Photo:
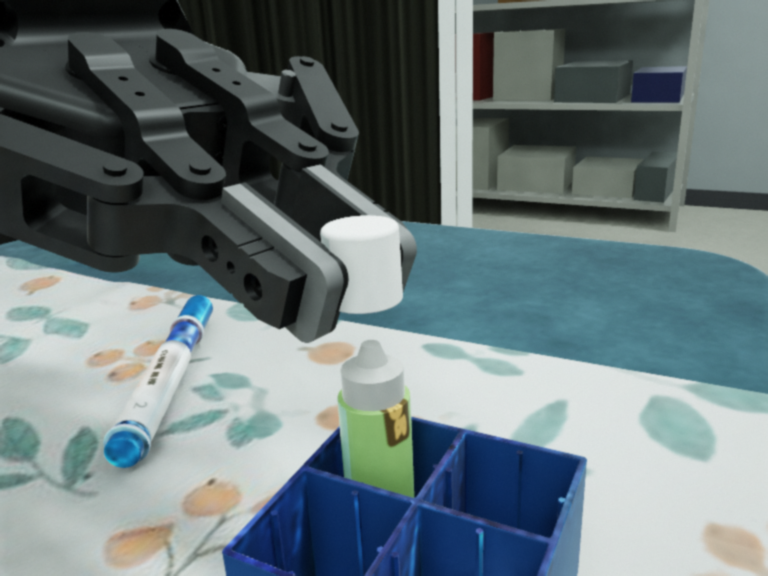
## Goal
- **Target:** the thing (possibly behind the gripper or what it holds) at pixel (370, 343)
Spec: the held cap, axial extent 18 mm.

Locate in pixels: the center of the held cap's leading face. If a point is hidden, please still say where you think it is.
(365, 299)
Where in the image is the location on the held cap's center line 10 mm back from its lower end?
(361, 259)
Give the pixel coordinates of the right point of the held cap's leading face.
(402, 296)
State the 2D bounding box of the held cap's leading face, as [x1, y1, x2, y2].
[327, 286, 402, 314]
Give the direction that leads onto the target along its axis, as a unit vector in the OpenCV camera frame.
[0.05, 0.93, 0.37]
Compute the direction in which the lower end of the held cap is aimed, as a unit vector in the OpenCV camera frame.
[0.06, 0.93, 0.35]
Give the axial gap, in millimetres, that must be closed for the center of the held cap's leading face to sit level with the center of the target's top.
10 mm
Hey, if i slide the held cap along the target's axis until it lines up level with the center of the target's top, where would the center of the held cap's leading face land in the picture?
(367, 337)
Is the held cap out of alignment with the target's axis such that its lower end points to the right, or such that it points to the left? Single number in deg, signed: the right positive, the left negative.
1
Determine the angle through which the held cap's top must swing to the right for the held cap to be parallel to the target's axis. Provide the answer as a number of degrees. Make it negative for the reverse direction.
1
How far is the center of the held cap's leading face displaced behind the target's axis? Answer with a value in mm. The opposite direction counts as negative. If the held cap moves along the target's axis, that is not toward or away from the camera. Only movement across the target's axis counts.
4
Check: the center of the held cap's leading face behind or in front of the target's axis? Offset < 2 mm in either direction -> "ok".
behind
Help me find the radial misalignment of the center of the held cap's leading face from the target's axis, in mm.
4 mm
